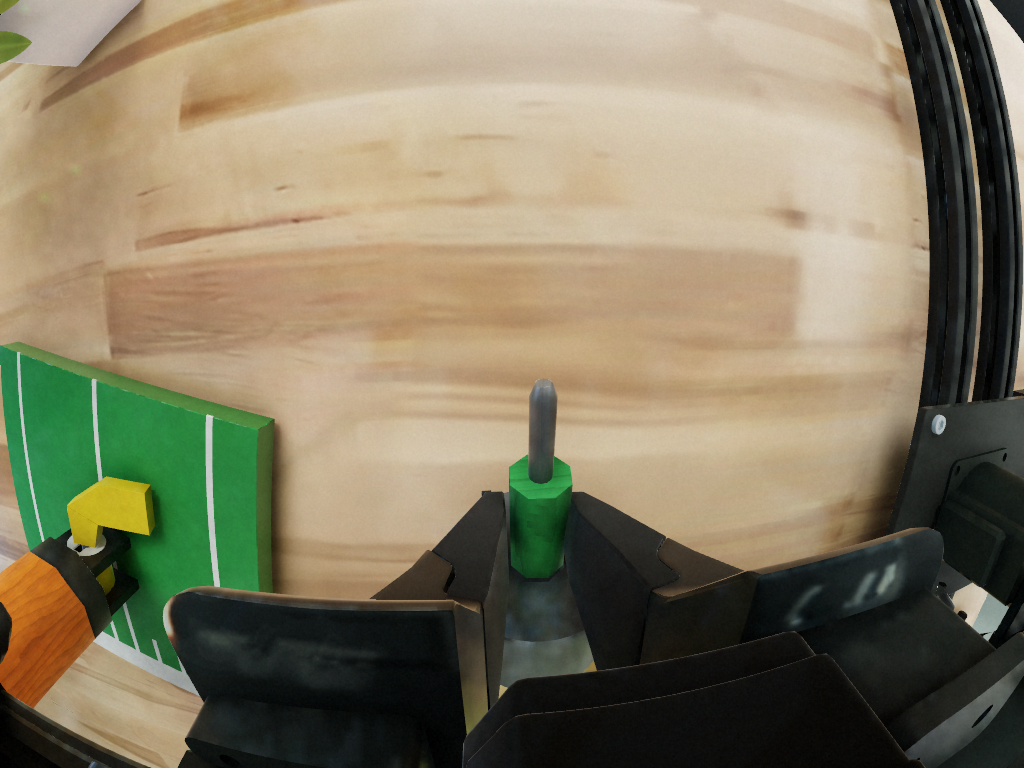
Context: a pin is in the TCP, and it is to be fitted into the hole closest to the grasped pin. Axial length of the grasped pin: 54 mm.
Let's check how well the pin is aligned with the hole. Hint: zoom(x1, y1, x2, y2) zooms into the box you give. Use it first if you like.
zoom(440, 410, 640, 610)
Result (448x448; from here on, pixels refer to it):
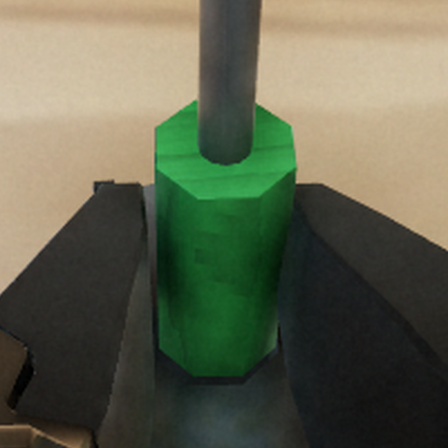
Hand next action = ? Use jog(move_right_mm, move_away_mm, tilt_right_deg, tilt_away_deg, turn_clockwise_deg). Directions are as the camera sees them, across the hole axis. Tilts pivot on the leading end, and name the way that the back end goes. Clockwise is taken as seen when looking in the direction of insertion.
jog(-0.3, 0.2, 0, -2, 0)
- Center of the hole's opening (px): (213, 330)
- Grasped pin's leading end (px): (216, 329)
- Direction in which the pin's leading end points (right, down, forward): [0.01, 0.82, 0.57]
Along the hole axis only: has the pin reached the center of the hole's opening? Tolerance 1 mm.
Yes
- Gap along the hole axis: 0.6 mm
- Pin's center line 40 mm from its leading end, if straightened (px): (230, 81)
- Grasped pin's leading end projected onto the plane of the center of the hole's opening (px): (216, 332)
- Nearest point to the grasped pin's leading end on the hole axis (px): (213, 327)
